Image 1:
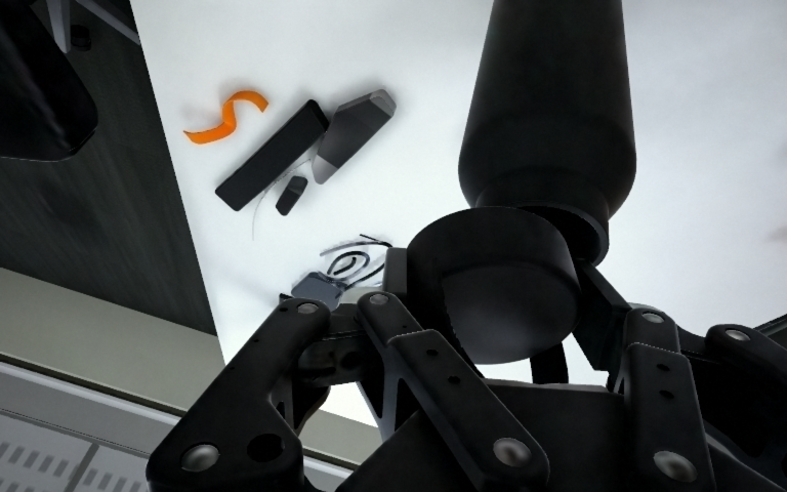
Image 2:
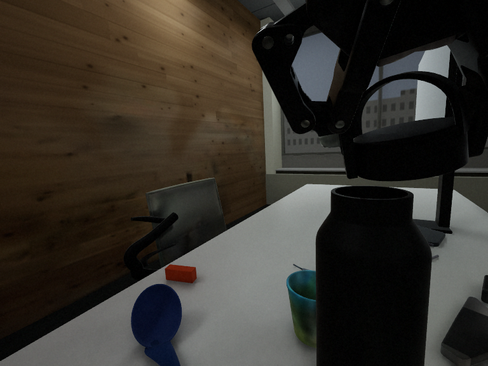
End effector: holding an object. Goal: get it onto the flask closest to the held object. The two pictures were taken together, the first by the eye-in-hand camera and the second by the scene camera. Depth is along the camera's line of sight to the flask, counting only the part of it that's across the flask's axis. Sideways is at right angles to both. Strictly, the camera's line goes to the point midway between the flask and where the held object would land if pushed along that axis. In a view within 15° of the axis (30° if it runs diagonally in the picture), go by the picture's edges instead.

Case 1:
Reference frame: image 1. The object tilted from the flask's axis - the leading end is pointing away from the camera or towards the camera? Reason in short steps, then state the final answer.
If it were straight, the object would be seen about 56° from end-on
It's seen about 49° from end-on
Its rear end leans 56 - 49 = 7° towards the camera, so its leading end points away from the camera
Final answer: away
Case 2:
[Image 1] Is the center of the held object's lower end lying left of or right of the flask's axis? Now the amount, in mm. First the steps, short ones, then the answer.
Leading end at (483, 267), flask at (536, 245)
Gap along the axis ≈ 19.0 mm
Pushed straight on, it lands at (489, 227)
Its miss has a component of 49.2 px left
Scale that way ≈ 2.63 px/mm
Offset = 49.2 / 2.63 = 18.7 mm
Final answer: left, 18.7 mm
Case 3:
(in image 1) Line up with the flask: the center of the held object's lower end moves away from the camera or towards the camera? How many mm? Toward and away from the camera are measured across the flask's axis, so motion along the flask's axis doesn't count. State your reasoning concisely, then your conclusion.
Image 1: leading end at (483, 267), flask at (536, 245)
Image 2: leading end at (405, 165), flask at (369, 191)
Let g be the gap along the axis, d the offset away from image 1's camera, and s the offset to the right in image 1
s ≈ -18.7 mm
In image 1 it looks 9.2 mm out along the axis: 0.79 g + 0.61 d + 0.04 s = 9.2
In image 2 it looks 18.3 mm out along the axis: 0.98 g + 0.18 d - 0.06 s = 18.3
Solving: g = 19.1 mm, d = -8.4 mm
Final answer: away, 8.4 mm
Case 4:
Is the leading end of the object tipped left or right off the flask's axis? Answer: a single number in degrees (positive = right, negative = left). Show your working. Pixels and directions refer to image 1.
Leading end at (483, 267)
30 mm back along its center line: (492, 337)
If it were straight, that would be at (471, 341)
The difference has a component of 20.2 px right
At about 3.14 px/mm, that's 20.2 / 3.14 = 6.4 mm
Its rear end leans asin(6.4 / 30) = 12° that way, so its leading end points left
Final answer: -12
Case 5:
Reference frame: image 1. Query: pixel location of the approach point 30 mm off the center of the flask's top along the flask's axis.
(531, 312)
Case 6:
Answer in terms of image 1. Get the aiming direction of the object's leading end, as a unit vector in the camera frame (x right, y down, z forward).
[0.04, -0.71, 0.70]
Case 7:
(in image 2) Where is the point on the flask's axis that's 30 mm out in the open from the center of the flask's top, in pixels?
(370, 149)
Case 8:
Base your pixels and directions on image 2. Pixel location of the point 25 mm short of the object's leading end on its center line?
(400, 128)
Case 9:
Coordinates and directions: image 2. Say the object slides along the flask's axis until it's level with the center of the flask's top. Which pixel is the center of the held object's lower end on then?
(403, 193)
